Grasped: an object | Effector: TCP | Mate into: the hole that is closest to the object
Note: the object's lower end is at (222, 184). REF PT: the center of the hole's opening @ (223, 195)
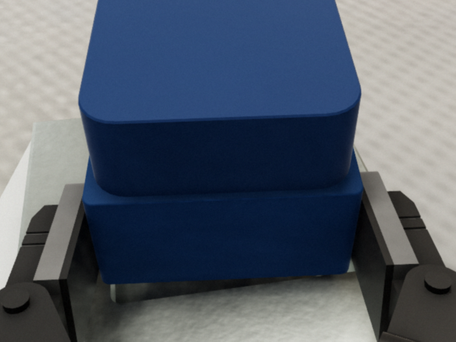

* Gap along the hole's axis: 7.3 mm
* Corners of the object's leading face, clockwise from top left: (121, 113), (315, 106), (350, 273), (100, 284)
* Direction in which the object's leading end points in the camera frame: [0.01, 0.76, 0.66]
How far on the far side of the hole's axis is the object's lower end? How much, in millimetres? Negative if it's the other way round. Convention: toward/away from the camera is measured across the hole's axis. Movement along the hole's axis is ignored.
-2.8
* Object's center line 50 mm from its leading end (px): (218, 46)
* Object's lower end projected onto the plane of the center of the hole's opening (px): (222, 202)
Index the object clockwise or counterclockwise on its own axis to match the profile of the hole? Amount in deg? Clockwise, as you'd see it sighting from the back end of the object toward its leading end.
Counterclockwise, 7°
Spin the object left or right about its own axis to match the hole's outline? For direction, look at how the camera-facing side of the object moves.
Right
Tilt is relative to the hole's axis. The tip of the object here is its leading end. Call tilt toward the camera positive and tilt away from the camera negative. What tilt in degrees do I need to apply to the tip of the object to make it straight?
+6°
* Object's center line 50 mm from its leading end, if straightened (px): (221, 33)
